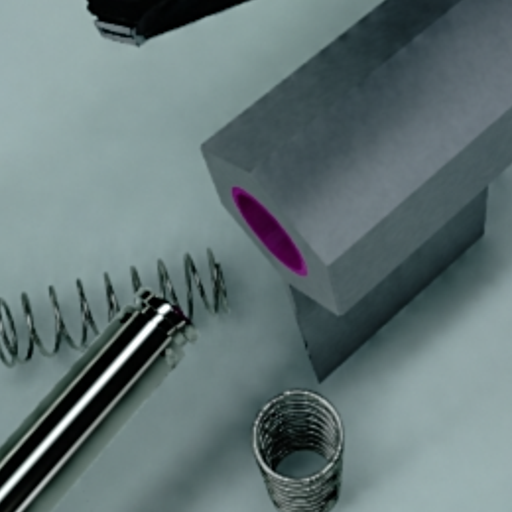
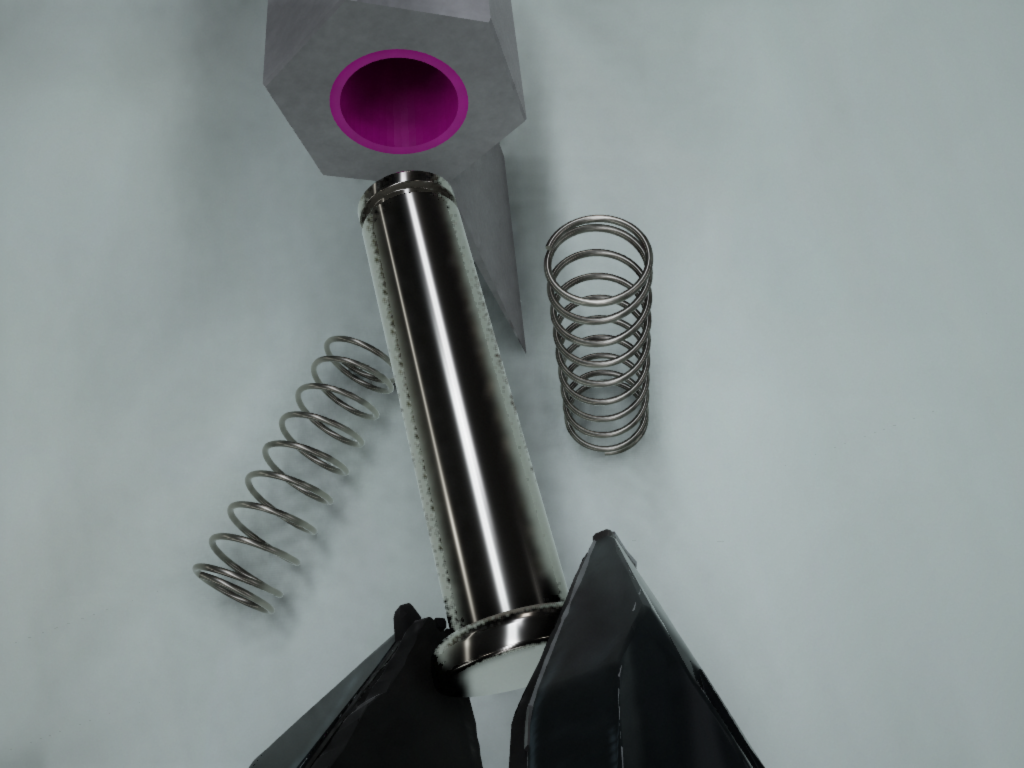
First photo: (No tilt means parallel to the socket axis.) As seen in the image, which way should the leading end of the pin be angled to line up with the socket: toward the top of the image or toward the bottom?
bottom

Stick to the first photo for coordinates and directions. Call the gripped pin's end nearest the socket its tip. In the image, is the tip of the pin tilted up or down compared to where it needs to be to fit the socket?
up

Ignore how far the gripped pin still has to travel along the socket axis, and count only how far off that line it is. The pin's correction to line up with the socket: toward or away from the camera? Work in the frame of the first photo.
Away

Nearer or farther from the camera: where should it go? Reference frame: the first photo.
farther
